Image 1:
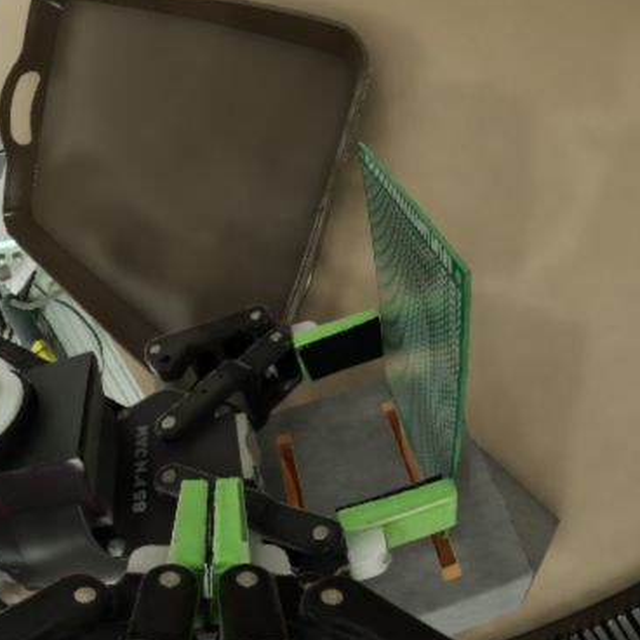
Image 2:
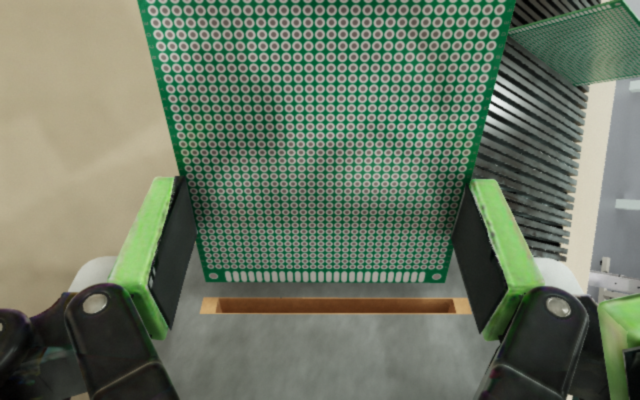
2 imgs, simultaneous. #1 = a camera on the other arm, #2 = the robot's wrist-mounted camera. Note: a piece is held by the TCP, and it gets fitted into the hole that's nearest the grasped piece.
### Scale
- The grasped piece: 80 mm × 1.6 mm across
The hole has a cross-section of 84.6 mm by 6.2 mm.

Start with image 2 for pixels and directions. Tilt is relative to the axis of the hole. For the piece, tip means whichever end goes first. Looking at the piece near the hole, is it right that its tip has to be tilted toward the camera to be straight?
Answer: No
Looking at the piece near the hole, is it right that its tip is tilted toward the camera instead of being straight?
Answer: Yes
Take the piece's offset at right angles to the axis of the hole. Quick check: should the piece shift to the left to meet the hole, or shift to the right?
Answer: It should shift to the right.
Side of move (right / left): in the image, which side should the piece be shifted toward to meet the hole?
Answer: Right
